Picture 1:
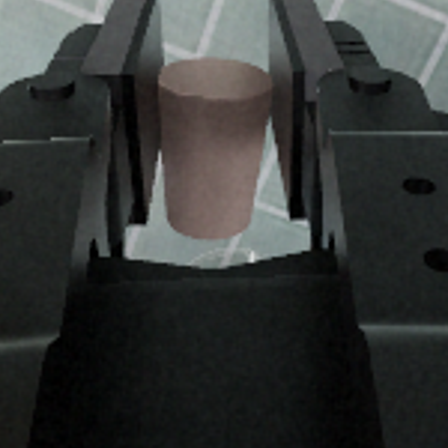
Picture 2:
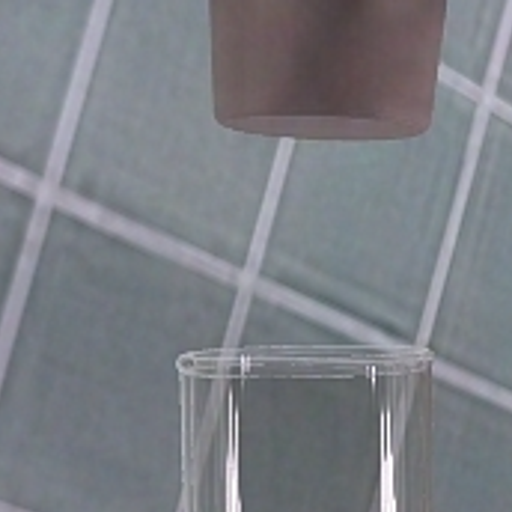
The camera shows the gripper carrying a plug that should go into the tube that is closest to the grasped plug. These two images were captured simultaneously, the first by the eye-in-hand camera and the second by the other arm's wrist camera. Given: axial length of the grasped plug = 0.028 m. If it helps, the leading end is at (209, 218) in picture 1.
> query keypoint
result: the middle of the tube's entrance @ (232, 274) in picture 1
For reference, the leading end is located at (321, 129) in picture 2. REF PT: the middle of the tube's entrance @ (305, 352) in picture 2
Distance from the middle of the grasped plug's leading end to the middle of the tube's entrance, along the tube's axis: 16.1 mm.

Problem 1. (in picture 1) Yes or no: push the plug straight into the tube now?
No. Tilt the plug's tail end 4.6° to the left, pivoting on its leading end. Shift the plug 3.9 mm to the right and 5.1 mm further from the camera. Then push it straight in.
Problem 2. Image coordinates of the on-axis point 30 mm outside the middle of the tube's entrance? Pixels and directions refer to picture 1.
(226, 136)
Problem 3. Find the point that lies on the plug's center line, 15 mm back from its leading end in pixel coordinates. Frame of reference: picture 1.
(212, 144)
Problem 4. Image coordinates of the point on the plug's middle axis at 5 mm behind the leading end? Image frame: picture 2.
(325, 57)
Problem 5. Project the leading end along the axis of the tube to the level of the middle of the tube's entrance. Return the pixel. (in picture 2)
(325, 356)
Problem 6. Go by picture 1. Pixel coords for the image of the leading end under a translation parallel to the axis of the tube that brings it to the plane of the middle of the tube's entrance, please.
(212, 290)
